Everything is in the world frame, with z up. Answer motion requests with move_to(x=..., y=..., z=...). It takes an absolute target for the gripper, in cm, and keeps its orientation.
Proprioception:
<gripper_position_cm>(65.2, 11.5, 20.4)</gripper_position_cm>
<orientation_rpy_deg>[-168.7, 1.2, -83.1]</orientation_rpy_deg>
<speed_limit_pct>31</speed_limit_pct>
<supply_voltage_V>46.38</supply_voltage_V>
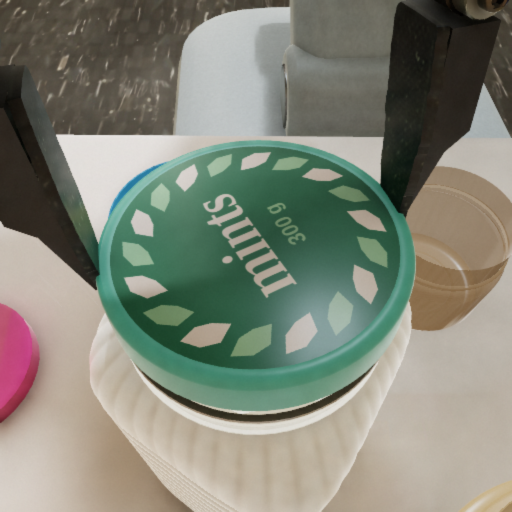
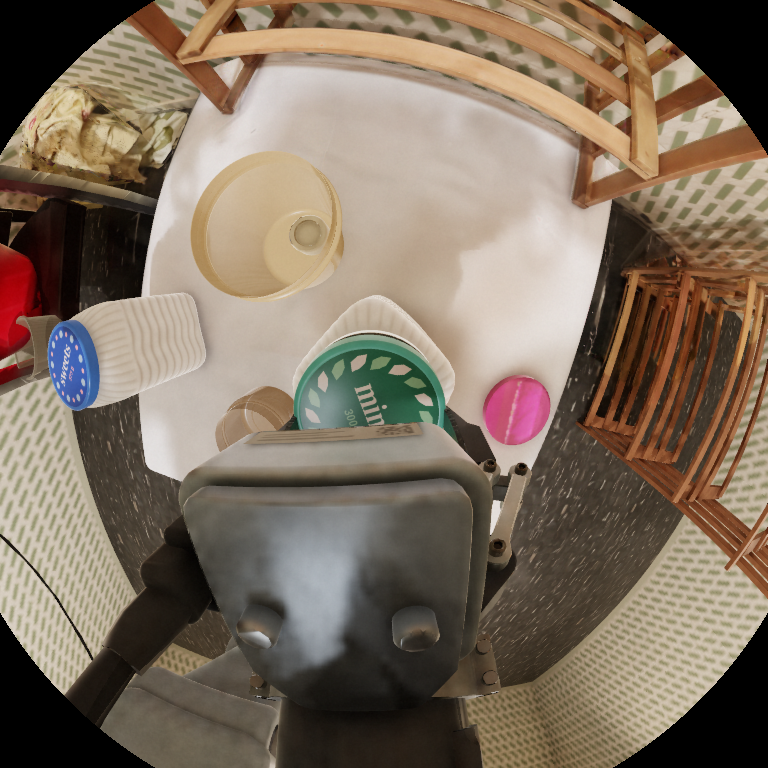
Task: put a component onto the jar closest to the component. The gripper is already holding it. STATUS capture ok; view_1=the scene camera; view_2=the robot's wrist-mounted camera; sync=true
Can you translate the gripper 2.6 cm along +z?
move_to(x=65.2, y=11.5, z=23.0)
